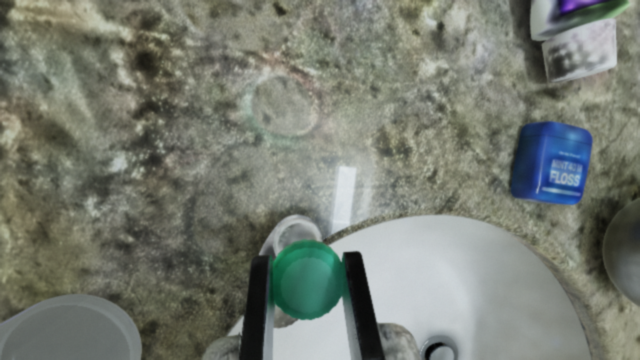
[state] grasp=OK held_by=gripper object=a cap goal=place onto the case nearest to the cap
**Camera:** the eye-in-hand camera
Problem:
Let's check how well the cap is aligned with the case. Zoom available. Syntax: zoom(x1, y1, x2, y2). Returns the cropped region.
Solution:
zoom(220, 190, 380, 350)
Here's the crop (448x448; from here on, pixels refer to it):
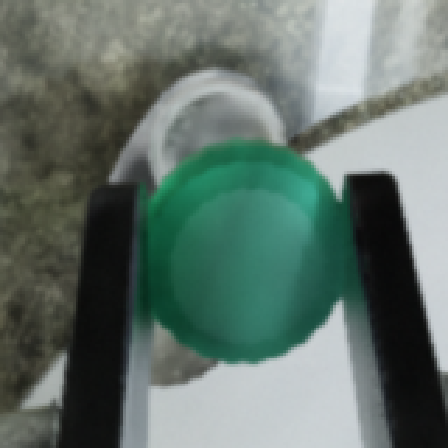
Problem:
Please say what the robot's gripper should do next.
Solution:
Swing the cap's back end 2 degrees right and 4 degrees to the far side, pivoting on its leading end. Move the cap 0.7 mm left and 4.9 mm to the near side. Then guide it straight on.
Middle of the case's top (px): (219, 152)
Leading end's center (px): (243, 240)
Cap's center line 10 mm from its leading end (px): (247, 265)
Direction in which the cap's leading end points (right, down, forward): [-0.10, 0.02, 0.99]
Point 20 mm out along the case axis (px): (227, 188)
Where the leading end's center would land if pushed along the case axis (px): (228, 175)
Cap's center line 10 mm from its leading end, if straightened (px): (251, 270)
